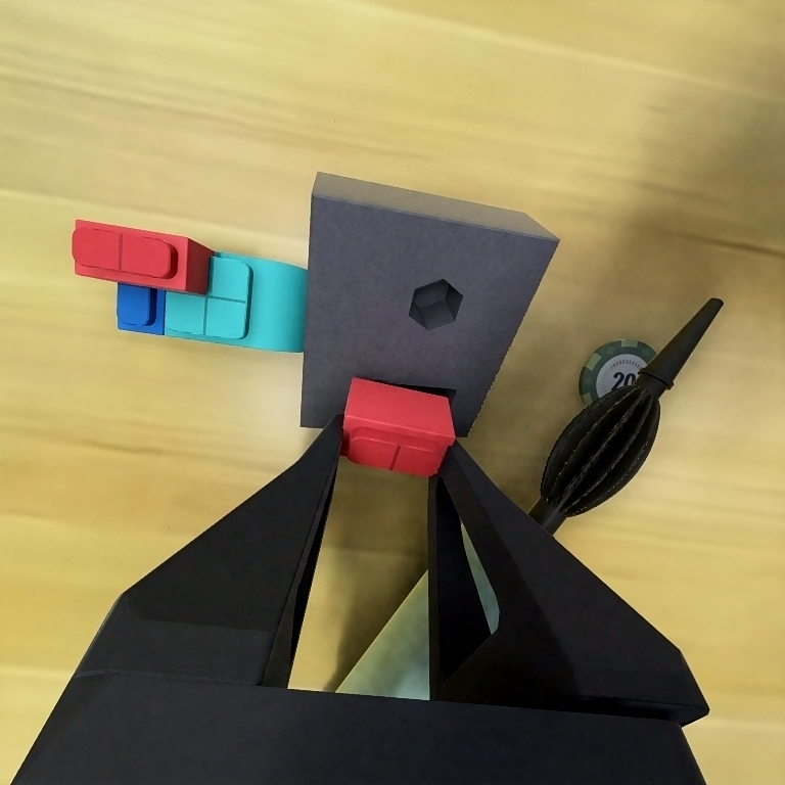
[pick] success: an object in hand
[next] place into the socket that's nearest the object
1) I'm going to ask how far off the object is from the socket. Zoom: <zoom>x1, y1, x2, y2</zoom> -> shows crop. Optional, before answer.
<zoom>260, 340, 500, 580</zoom>
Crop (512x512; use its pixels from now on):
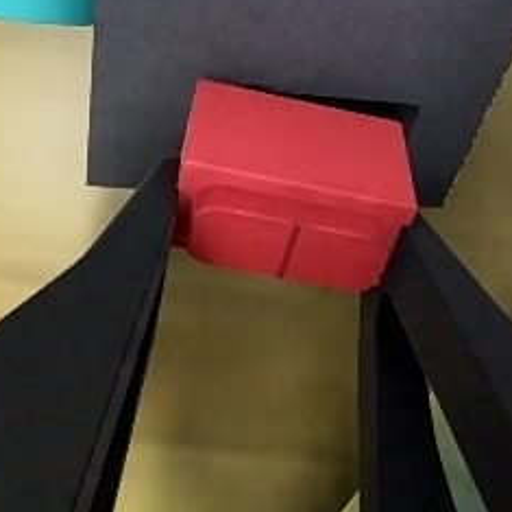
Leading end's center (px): [289, 140]
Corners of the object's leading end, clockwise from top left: [198, 78], [402, 122], [371, 197], [180, 158]
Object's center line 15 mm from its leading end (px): [288, 206]
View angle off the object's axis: 37°
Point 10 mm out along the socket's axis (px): [322, 178]
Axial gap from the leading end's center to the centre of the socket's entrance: 6 mm
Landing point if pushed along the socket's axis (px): [285, 116]
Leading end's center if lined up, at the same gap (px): [318, 159]
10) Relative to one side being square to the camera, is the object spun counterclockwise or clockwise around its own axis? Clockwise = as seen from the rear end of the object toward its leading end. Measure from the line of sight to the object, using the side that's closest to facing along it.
Clockwise
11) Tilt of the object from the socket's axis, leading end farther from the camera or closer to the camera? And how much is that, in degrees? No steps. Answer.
7° farther
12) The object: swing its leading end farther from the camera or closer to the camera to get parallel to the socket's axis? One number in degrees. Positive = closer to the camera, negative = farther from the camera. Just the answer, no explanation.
+7
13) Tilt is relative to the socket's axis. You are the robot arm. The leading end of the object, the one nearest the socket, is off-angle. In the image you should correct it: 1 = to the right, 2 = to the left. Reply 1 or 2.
2
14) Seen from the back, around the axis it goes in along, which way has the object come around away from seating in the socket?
Clockwise
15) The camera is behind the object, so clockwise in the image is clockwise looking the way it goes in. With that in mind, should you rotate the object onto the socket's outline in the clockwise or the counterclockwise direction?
Rotate it in the counterclockwise direction.
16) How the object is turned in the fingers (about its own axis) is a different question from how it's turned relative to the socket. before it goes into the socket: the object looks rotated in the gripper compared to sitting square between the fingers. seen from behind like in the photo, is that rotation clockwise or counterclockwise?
clockwise
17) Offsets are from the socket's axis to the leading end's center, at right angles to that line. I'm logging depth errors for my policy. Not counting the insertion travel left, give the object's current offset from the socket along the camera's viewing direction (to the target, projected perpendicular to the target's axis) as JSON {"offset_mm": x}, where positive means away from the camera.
{"offset_mm": -5}
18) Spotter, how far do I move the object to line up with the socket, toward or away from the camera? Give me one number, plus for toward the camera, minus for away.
-5 mm
